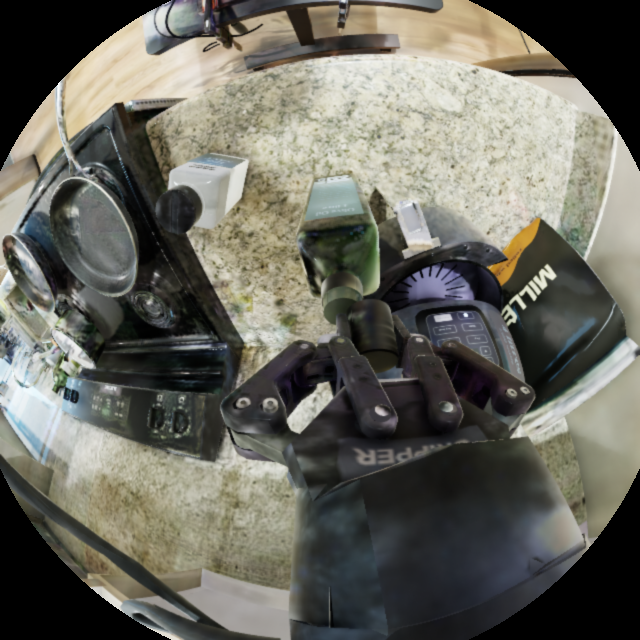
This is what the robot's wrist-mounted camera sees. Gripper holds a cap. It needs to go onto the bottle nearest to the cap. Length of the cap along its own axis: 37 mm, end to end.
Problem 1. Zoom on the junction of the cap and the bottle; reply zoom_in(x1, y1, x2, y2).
zoom_in(270, 250, 430, 410)
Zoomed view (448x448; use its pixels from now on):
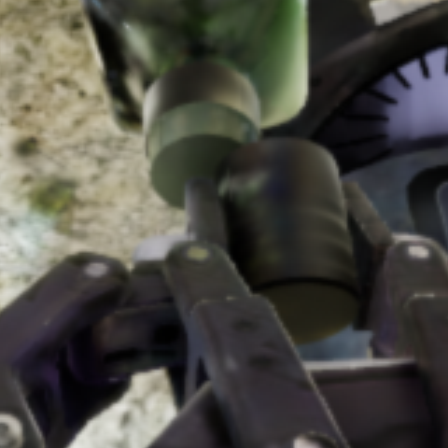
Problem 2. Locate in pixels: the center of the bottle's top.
(204, 175)
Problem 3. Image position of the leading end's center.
(275, 180)
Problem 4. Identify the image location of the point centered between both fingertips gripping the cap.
(269, 213)
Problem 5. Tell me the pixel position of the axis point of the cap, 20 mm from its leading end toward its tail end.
(284, 249)
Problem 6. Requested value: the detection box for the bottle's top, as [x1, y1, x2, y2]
[149, 134, 259, 213]
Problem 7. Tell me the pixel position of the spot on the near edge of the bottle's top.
(198, 133)
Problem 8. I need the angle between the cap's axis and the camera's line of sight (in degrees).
52
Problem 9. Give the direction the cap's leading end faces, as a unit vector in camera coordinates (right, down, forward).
[0.02, -0.79, 0.61]
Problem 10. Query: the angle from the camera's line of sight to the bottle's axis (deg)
44
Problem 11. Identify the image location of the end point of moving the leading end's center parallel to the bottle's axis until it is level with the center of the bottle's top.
(273, 167)
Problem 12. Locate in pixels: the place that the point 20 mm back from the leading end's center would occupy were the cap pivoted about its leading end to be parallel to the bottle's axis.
(283, 243)
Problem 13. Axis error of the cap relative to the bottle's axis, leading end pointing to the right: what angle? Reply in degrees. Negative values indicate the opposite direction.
0
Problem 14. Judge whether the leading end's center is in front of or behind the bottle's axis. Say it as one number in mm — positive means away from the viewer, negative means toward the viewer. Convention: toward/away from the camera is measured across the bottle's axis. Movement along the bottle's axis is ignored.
-1
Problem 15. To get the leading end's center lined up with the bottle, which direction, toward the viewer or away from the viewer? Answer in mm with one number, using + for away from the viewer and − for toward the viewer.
1
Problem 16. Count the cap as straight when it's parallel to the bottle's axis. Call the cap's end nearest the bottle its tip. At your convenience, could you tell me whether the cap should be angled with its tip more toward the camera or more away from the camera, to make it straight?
Away
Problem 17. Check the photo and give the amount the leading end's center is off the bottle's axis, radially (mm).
17
